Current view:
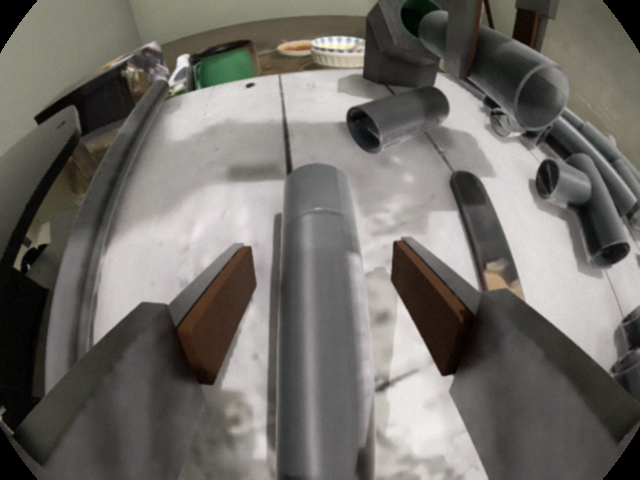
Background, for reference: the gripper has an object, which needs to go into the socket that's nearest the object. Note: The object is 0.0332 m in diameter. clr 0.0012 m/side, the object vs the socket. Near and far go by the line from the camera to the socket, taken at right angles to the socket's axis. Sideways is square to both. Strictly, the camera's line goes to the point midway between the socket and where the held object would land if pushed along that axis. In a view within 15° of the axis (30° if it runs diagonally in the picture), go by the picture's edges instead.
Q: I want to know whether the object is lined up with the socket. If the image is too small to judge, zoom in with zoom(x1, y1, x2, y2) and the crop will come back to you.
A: zoom(370, 0, 570, 200)
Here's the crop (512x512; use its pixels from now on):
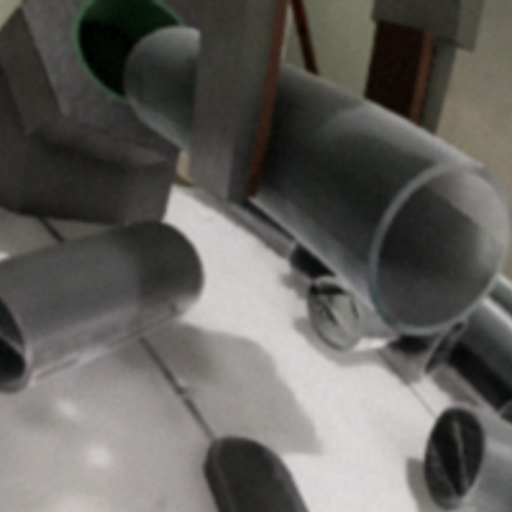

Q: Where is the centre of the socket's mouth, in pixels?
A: [137, 47]

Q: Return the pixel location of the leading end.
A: [180, 82]

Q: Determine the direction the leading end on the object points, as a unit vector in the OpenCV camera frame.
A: [-0.06, -0.83, 0.55]

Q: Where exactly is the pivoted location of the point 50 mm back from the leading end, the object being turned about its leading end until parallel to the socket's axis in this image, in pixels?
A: [290, 45]

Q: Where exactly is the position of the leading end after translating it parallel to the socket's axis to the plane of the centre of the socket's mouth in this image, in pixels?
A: [162, 88]
